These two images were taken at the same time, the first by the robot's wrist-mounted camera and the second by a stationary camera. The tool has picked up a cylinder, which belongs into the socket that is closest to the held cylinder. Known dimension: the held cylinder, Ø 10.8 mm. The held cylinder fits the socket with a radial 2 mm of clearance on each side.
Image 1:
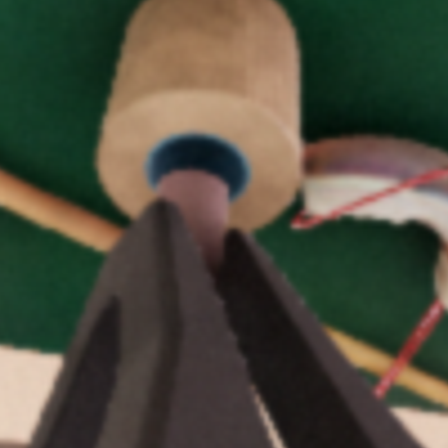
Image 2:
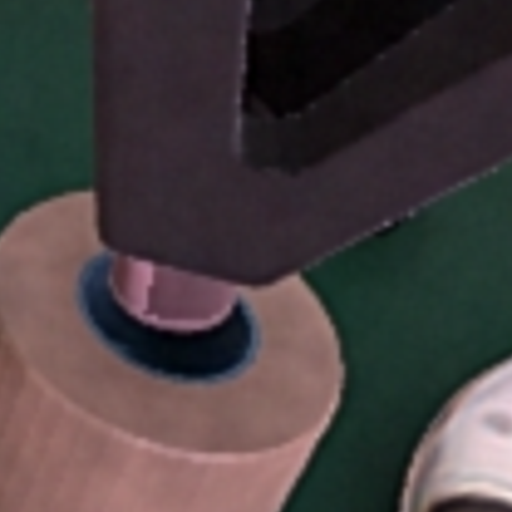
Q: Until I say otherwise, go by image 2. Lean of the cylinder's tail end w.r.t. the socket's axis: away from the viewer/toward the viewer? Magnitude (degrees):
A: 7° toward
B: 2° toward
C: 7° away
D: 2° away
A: A
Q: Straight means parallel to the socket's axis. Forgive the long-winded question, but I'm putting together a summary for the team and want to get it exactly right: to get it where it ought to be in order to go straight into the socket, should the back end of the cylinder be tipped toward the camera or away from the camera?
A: Away
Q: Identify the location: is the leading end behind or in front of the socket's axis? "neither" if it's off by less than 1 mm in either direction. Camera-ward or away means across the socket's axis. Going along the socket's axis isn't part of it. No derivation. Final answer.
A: neither
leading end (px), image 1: (194, 187)
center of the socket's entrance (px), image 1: (197, 172)
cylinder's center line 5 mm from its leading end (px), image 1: (190, 214)
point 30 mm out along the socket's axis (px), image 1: (180, 335)
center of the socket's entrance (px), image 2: (168, 312)
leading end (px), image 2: (172, 288)
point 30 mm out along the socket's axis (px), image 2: (297, 28)
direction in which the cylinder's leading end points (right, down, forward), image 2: [-0.10, 0.77, 0.63]
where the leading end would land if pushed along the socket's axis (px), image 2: (162, 311)
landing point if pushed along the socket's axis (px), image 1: (195, 175)
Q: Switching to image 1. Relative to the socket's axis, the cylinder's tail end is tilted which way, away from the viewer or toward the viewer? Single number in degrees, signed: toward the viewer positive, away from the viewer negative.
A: -11
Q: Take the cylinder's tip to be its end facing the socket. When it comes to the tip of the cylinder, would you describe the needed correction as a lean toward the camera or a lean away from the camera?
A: Away
